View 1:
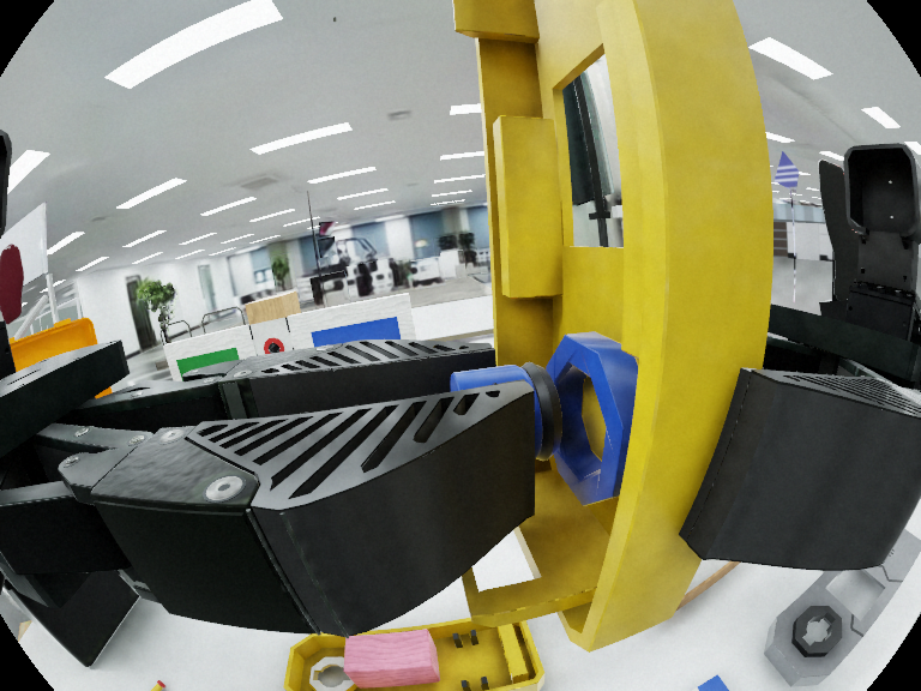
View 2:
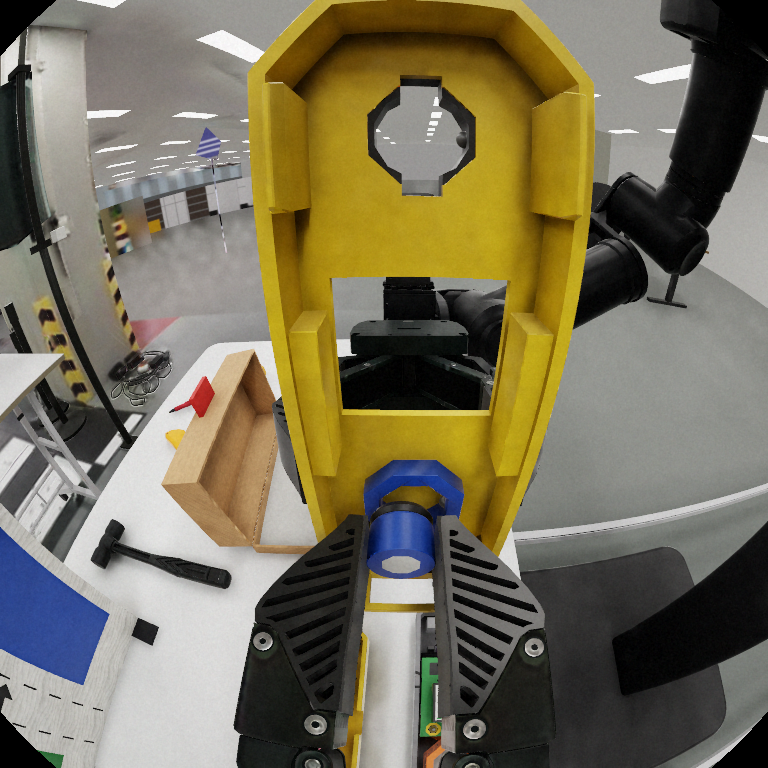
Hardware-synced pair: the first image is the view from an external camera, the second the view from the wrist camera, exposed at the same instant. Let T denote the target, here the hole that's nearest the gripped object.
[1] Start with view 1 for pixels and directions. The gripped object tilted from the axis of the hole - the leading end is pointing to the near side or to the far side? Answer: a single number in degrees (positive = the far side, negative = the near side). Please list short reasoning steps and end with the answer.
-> If it were straight, the gripped object would be seen about 70° from end-on
It's seen about 71° from end-on
Its tail end leans 71 - 70 = 1° to the far side, so its leading end points to the near side
Answer: -1
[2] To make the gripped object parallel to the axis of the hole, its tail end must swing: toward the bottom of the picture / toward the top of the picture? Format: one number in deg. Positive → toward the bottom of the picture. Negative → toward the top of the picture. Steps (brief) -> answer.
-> Leading end at (545, 409)
10 mm back along its center line: (502, 417)
If it were straight, that would be at (502, 416)
The difference has a component of 1.0 px toward the bottom of the picture
At about 4.63 px/mm, that's 1.0 / 4.63 = 0.2 mm
Its tail end leans asin(0.2 / 10) = 1° that way, so its leading end points toward the top of the picture
Answer: -1
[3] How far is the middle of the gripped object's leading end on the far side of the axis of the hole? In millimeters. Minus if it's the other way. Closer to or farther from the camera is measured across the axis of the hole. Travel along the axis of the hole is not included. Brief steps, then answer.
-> View 1: leading end at (545, 409), hole at (575, 423)
View 2: leading end at (401, 516), hole at (413, 508)
Let g be the gap along the axis, d the offset away from view 1's camera, and s the offset downward in view 1
s ≈ -4.0 mm
In view 1 it looks 6.0 mm out along the axis: 0.91 g + 0.42 d + 0.01 s = 6.0
In view 2 it looks -4.1 mm across the axis (right is positive): -0.9 d + 0.43 s = -4.1
Solving: g = 5.4 mm, d = 2.6 mm
Answer: 2.6
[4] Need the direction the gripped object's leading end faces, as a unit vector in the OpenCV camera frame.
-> [0.98, -0.12, 0.13]
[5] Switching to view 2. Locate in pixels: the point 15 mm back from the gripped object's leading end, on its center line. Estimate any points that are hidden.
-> (401, 553)
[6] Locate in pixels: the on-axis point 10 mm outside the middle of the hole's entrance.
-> (413, 530)
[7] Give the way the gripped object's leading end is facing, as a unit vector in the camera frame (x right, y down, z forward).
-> [0.04, -0.54, 0.84]
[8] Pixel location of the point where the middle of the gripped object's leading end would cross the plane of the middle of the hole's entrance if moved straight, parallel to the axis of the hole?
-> (401, 505)
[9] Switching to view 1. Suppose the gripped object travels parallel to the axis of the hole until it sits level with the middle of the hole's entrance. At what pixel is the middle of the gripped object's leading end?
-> (567, 406)
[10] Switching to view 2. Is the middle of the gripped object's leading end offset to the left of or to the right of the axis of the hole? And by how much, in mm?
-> Left, 4.2 mm
